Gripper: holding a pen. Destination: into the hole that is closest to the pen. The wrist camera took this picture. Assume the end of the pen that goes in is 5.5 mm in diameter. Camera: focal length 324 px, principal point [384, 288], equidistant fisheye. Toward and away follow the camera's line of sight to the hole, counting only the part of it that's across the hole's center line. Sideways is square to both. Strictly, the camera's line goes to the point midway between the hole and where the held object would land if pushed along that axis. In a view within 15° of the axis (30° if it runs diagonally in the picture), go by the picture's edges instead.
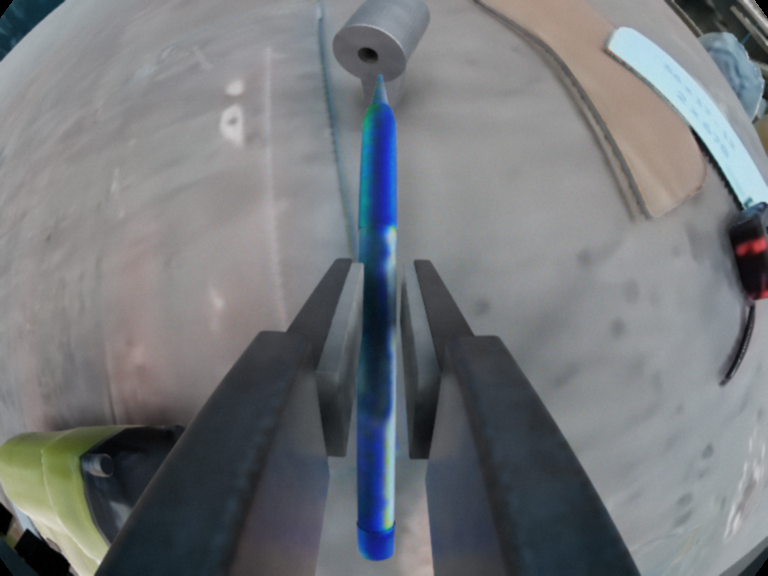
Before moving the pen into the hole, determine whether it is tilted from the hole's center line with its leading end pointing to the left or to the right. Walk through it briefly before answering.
Leading end at [380, 75]
50 mm back along its center line: [378, 191]
If it were straight, that would be at [324, 182]
The difference has a component of 50.2 px to the right
At about 3.26 px/mm, that's 50.2 / 3.26 = 15.4 mm
Its back end leans asin(15.4 / 50) = 18° that way, so its leading end points to the left
=> left
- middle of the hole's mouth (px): [368, 55]
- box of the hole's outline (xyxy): [357, 47, 378, 63]
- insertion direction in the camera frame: [0.33, -0.93, 0.16]
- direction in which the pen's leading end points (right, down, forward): [0.01, -0.99, 0.15]
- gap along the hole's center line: 8.3 mm
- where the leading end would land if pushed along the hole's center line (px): [387, 62]
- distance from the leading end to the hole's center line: 8.2 mm
